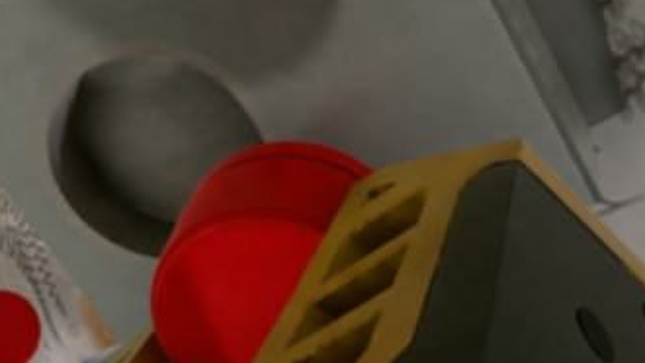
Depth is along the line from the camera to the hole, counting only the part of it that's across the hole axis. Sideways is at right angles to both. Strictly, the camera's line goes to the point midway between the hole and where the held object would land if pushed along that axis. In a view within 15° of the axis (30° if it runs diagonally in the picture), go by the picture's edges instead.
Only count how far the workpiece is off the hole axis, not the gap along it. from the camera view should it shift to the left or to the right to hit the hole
to the left
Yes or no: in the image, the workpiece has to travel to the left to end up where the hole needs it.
Yes
